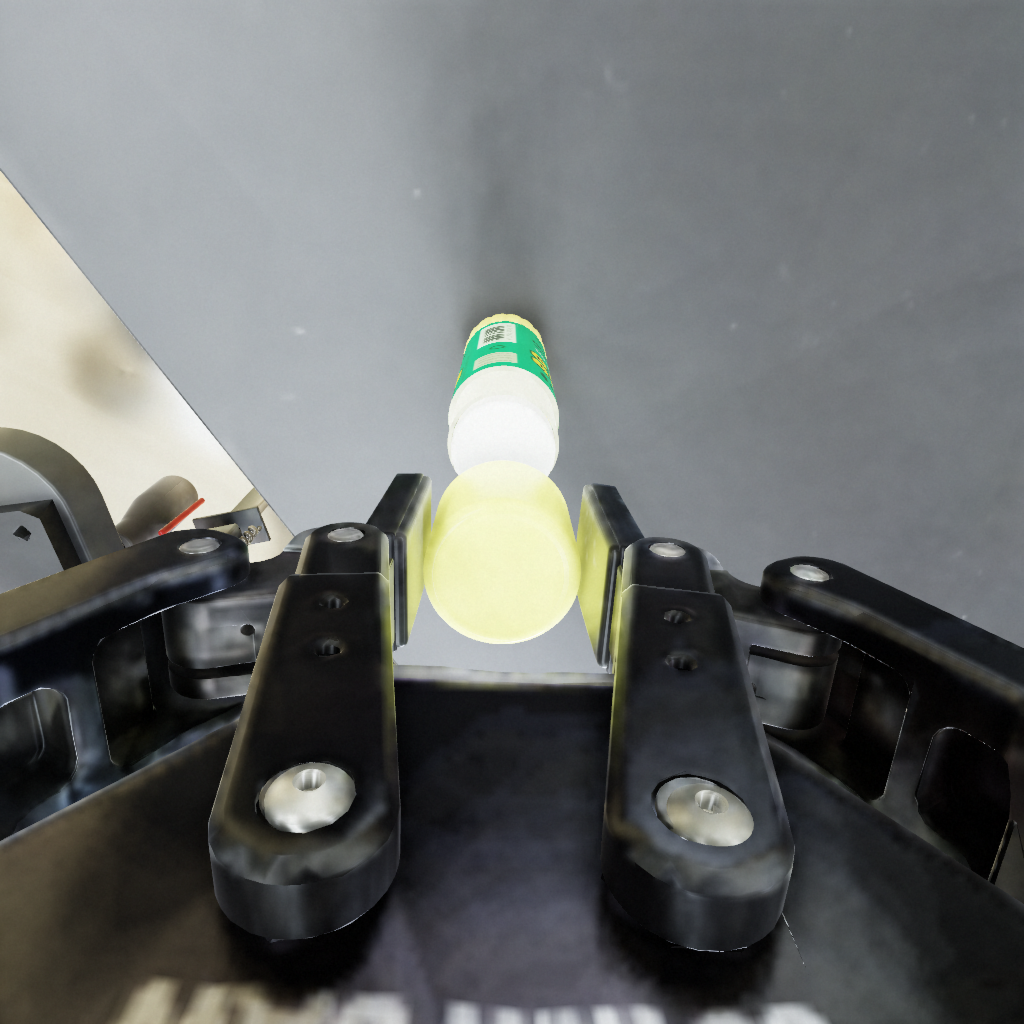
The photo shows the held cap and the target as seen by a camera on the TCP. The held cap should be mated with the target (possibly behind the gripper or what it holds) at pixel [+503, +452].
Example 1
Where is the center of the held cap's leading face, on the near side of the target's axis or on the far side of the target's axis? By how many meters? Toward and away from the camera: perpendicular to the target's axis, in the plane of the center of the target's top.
Far side, 0.014 m
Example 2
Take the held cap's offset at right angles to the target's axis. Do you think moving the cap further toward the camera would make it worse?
No
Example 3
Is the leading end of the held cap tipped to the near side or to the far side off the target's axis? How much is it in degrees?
Far side, 6.0 degrees
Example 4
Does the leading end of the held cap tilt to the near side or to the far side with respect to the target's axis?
Far side
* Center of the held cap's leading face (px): (502, 524)
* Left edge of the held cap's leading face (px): (435, 523)
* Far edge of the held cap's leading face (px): (501, 585)
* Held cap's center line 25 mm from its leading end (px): (502, 568)
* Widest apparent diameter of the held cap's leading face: 133 px
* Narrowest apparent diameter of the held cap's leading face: 125 px
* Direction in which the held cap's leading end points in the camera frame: [-0.01, -0.33, 0.95]
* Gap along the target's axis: 0.010 m
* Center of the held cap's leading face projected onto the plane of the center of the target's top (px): (502, 507)
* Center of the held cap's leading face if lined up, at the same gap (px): (503, 467)
